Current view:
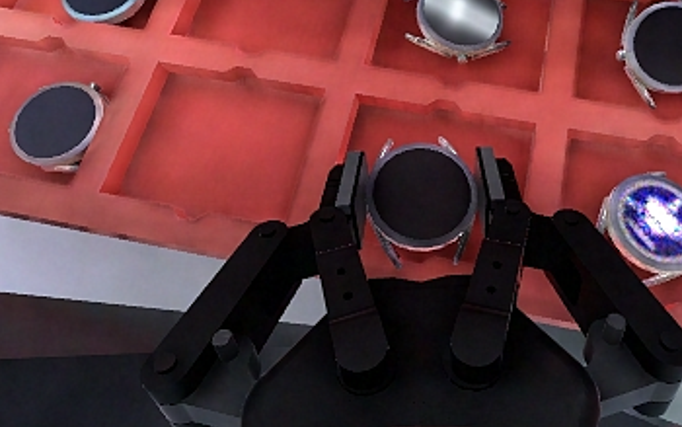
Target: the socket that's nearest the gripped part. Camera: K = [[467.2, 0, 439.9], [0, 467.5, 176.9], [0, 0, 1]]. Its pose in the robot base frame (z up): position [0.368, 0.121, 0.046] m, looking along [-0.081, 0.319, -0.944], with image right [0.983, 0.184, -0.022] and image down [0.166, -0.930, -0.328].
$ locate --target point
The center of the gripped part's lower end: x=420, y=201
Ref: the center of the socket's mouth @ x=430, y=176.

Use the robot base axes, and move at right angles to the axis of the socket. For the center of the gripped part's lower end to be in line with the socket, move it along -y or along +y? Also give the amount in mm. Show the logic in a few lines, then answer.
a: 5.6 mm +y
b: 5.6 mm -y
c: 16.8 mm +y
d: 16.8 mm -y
Move right ≈ 5.9 mm, along [0.94, 0.35, 0.00]
Move to the far side ≈ 15.7 mm, along [-0.35, 0.94, 0.00]
y: 5.9 × 0.35 + 15.7 × 0.94 = 16.8 mm
=> c

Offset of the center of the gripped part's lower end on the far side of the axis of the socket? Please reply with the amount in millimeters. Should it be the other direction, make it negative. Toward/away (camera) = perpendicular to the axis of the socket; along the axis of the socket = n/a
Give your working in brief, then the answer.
Bottom at x=420, y=201, socket at x=430, y=176
Gap along the axis ≈ 14.9 mm
Pushed straight in, it lands at x=422, y=210
Its miss has a component of 32.4 px to the near side
Scale that way ≈ 2.06 px/mm
Offset = 32.4 / 2.06 = 15.7 mm
=> -15.7

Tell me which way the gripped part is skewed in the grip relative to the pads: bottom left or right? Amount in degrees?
Left, 6 degrees

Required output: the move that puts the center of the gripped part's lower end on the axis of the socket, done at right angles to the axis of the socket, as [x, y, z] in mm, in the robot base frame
[0.0, 16.8, 0.0]

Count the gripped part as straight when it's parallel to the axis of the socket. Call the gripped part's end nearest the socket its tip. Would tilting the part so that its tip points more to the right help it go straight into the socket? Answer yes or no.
yes

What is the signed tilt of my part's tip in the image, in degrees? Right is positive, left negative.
-7°

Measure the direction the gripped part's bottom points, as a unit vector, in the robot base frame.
[-0.10, -0.09, -0.99]

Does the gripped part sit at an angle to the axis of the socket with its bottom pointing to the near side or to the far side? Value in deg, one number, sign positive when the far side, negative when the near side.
-3

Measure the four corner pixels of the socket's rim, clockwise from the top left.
x=357, y=85, x=538, y=114, x=514, y=281, x=312, y=242

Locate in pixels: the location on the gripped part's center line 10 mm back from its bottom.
x=422, y=192

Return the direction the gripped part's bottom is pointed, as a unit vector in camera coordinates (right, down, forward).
[-0.10, 0.39, 0.91]

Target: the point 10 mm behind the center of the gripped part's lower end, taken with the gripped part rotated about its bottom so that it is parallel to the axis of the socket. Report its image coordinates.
x=419, y=194

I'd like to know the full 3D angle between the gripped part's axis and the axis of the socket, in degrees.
8 degrees
